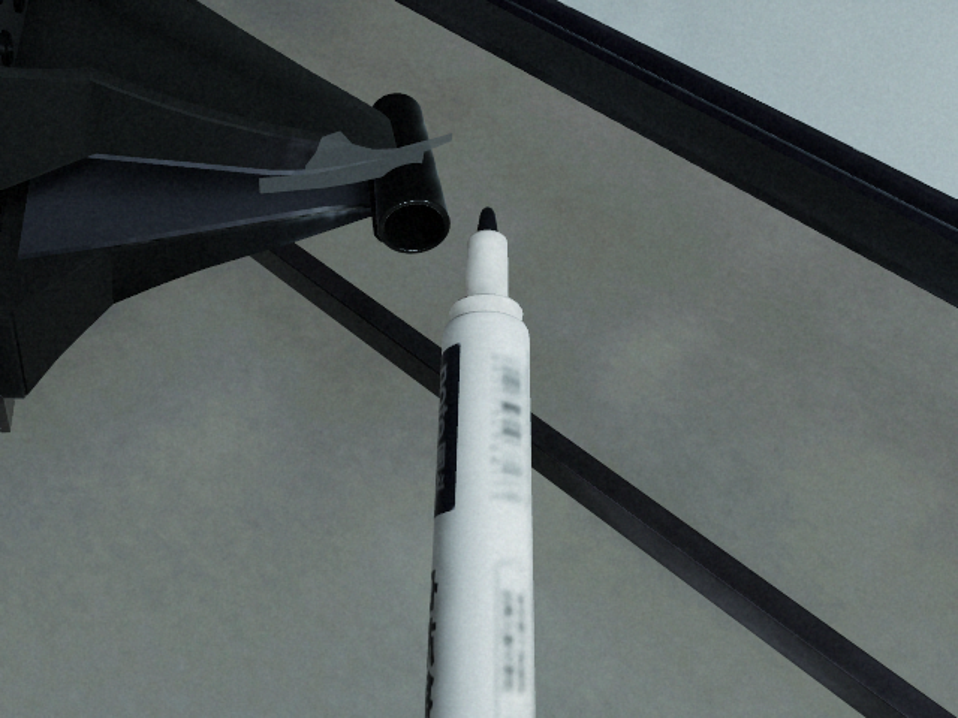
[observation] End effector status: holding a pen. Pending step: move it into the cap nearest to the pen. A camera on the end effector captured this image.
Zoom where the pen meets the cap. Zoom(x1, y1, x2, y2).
zoom(350, 50, 680, 380)
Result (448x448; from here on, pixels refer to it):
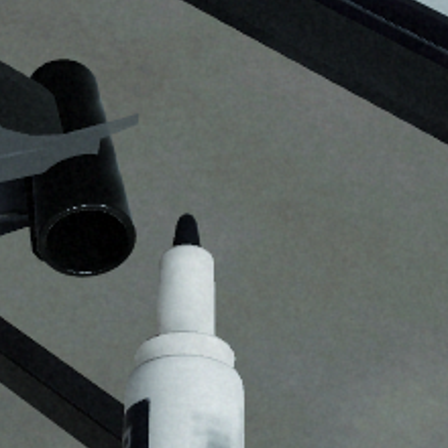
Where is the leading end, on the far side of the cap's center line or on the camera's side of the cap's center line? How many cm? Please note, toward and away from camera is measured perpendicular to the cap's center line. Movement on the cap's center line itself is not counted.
Camera's side, 0.52 cm
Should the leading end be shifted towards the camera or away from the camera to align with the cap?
Away
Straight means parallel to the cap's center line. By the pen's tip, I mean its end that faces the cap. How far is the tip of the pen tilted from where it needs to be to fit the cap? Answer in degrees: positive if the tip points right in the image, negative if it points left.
+11.4°
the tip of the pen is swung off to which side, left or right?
right
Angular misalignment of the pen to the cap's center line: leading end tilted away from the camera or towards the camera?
Towards
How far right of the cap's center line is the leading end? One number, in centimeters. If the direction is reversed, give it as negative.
1.45
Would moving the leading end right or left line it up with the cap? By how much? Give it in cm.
Left, 1.45 cm
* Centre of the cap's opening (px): (87, 242)
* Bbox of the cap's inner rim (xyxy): [46, 211, 127, 271]
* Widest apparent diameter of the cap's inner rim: 82 px
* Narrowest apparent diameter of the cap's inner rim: 60 px
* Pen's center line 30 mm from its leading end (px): (184, 407)
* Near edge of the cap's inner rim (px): (79, 212)
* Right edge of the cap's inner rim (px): (127, 234)
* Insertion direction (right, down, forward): [-0.16, -0.78, 0.60]
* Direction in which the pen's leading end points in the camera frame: [0.02, -0.89, 0.46]
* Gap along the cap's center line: 0.41 cm
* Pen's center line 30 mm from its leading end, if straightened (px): (228, 380)
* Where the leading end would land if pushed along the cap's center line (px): (182, 195)
